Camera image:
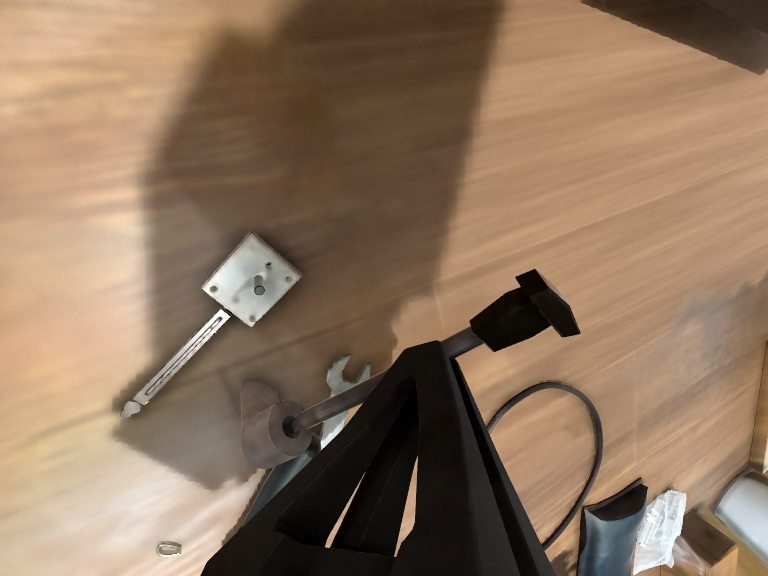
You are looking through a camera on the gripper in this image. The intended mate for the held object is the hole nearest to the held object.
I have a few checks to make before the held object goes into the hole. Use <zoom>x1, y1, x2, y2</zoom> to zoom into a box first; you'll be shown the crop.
<zoom>250, 370, 350, 470</zoom>
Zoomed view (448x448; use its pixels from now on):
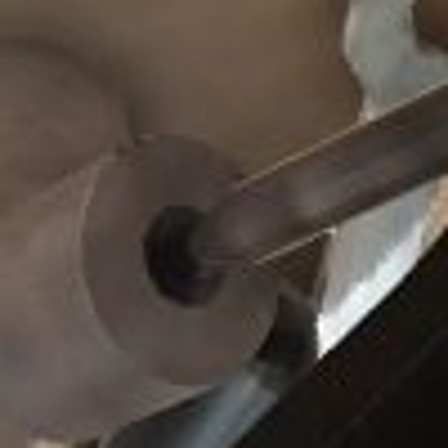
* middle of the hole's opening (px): (186, 255)
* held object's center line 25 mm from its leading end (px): (416, 138)
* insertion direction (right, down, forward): [-0.76, 0.49, 0.42]
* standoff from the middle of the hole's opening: 2.0 mm
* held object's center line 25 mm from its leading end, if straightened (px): (399, 148)
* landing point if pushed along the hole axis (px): (185, 254)

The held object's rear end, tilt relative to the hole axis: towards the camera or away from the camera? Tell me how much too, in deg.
away, 6 degrees

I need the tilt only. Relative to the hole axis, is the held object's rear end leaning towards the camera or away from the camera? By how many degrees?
away, 6 degrees
